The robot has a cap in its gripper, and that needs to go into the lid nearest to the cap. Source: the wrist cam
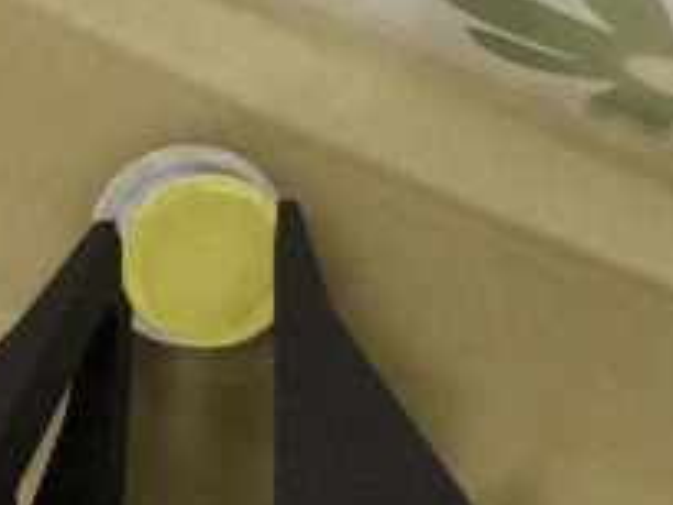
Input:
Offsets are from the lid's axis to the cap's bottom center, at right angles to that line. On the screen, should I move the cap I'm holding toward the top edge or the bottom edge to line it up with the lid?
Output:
top
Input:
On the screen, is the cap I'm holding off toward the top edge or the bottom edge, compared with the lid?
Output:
bottom
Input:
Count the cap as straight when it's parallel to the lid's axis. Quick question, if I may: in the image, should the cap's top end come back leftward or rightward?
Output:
It should come back 5° rightward.
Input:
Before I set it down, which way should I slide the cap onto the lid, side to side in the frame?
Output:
Left
